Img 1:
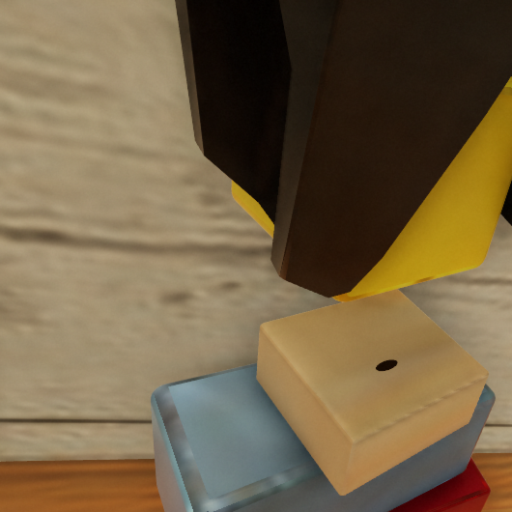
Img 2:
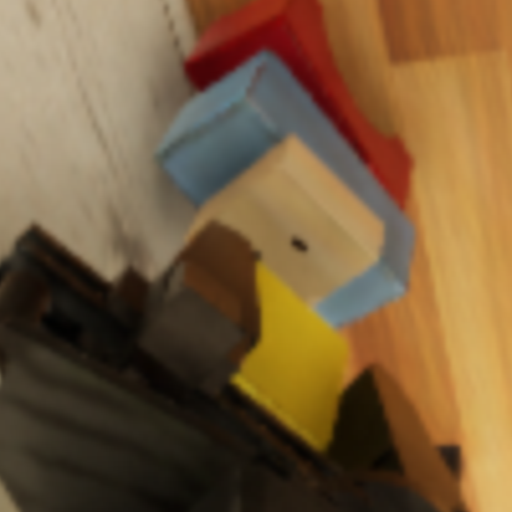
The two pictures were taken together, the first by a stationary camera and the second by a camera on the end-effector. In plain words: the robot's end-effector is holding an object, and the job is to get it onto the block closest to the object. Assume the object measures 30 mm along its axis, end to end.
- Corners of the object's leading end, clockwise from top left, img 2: [151, 325], [249, 248], [353, 343], [252, 411]
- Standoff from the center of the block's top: 20 mm
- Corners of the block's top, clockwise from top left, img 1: [257, 321], [397, 285], [492, 372], [353, 443]
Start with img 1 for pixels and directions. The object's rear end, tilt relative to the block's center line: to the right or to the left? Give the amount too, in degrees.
0 degrees
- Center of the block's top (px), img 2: [280, 250]
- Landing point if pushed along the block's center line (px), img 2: [271, 276]
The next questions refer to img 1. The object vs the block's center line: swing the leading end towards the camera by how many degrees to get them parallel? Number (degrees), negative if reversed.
-1
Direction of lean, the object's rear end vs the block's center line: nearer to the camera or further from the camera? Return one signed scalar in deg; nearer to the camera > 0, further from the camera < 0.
-1
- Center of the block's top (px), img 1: [380, 347]
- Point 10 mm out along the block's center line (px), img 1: [391, 303]
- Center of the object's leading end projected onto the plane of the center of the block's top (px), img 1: [344, 332]
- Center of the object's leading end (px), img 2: [251, 334]
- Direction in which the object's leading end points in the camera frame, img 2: [0.15, -0.51, 0.85]
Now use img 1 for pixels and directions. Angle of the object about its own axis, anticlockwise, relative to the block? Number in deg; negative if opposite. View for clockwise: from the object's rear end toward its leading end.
1
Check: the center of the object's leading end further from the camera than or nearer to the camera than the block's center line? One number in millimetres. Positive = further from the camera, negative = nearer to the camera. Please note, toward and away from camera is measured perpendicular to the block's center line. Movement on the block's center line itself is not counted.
3
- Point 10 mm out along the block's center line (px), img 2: [271, 278]
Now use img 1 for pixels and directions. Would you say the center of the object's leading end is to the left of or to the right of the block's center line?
Left
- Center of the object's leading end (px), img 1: [362, 237]
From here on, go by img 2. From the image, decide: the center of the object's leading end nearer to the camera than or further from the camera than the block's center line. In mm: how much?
7 mm further
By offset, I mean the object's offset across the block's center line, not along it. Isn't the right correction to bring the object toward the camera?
Yes
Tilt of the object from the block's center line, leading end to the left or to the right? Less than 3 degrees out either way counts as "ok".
ok
